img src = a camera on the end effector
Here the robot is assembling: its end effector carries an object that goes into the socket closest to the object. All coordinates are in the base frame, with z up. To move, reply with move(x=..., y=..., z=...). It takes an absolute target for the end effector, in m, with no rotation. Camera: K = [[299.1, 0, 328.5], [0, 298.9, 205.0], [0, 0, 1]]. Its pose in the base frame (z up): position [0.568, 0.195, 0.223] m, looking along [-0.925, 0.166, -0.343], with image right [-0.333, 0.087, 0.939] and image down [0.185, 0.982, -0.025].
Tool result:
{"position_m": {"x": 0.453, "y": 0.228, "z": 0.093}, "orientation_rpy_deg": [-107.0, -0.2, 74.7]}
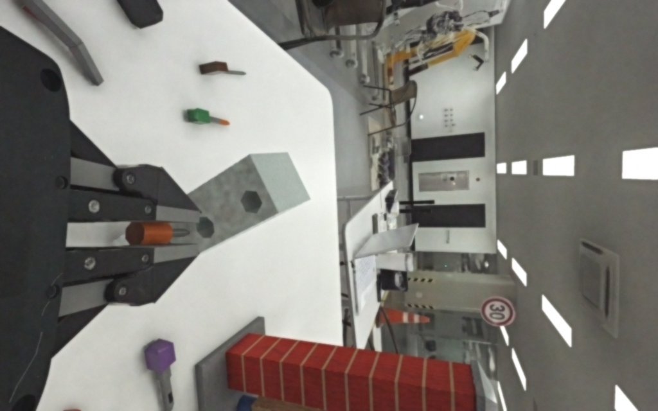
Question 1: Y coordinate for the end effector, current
0.228
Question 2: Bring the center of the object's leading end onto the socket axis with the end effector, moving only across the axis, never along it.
move(x=0.453, y=0.226, z=0.102)
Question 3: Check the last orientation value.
[-107.0, -0.2, 74.7]
